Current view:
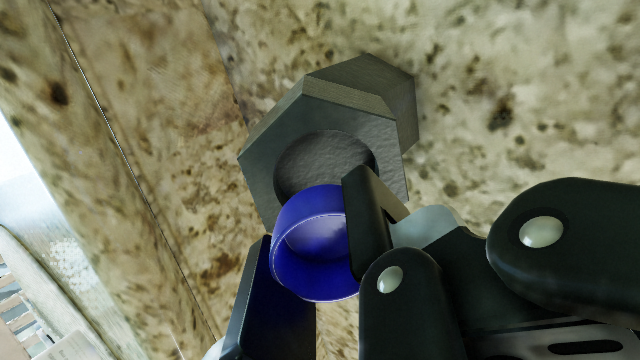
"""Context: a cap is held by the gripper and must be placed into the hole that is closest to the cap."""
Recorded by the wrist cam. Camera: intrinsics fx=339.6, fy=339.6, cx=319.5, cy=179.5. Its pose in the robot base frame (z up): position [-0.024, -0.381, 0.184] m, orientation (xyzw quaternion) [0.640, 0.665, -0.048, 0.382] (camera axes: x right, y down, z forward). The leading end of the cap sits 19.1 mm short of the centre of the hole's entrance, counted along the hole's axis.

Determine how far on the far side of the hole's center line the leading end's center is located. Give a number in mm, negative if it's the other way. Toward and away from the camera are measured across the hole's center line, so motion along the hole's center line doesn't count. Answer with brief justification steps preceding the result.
Leading end at (325, 223), hole at (326, 181)
Gap along the axis ≈ 19.1 mm
Pushed straight in, it lands at (323, 191)
Its miss has a component of 9.5 px further from the camera
Scale that way ≈ 2.65 px/mm
Offset = 9.5 / 2.65 = 3.6 mm
Answer: 3.6
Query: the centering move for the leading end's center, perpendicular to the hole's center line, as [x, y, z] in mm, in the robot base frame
[-3.5, 1.0, -0.6]
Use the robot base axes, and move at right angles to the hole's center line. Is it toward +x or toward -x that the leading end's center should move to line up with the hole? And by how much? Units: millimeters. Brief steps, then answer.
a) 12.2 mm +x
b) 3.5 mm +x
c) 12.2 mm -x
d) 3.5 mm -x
Move to the right ≈ 1.0 mm, along [0.06, 0.81, -0.58]
Move further from the camera ≈ -3.6 mm, along [1.00, -0.06, 0.02]
x: 1.0 × 0.06 + -3.6 × 1.0 = -3.5 mm
Answer: d
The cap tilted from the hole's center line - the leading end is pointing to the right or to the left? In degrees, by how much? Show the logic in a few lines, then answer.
Leading end at (325, 223)
10 mm back along its center line: (328, 248)
If it were straight, that would be at (326, 246)
The difference has a component of 2.0 px to the right
At about 3.87 px/mm, that's 2.0 / 3.87 = 0.5 mm
Its back end leans asin(0.5 / 10) = 3° that way, so its leading end points to the left
Answer: Left, 3°
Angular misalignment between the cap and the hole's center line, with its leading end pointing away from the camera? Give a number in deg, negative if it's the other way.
-4
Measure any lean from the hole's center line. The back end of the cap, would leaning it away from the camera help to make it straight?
No
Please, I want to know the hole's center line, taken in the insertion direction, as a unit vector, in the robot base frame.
[-0.02, -0.58, -0.81]
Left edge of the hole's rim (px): (272, 184)
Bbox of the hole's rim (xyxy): [273, 129, 379, 226]
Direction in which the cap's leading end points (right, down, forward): [-0.07, -0.51, 0.85]
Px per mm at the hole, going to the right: 3.0
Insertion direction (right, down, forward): [-0.01, -0.46, 0.89]
